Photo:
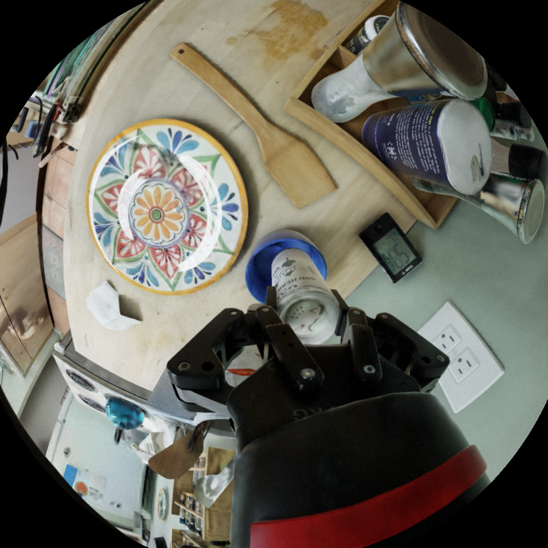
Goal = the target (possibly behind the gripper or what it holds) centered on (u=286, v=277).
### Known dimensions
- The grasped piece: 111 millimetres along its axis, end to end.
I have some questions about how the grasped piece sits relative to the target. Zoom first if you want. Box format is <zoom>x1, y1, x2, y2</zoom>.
<zoom>130, 110, 390, 370</zoom>
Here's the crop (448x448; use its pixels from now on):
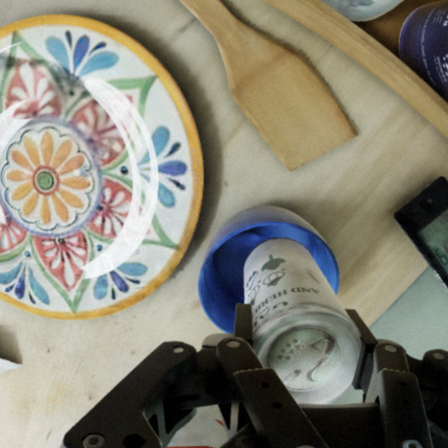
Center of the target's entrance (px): [270, 289]
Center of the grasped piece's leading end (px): [280, 272]
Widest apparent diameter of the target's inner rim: 136 px
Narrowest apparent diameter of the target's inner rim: 114 px
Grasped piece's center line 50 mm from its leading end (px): [288, 303]
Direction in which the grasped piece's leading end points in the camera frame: [-0.01, -0.37, 0.93]
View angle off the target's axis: 34°
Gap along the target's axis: 16 mm
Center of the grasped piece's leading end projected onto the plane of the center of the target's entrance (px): [276, 261]
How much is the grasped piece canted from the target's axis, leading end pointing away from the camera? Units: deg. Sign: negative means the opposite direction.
11
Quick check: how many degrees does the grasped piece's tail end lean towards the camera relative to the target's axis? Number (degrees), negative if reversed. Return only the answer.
11
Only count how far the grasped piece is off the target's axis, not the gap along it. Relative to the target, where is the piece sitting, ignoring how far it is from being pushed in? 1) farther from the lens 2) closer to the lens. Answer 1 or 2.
2
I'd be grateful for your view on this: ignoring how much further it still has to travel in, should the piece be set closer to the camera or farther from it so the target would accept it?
farther
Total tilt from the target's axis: 11°
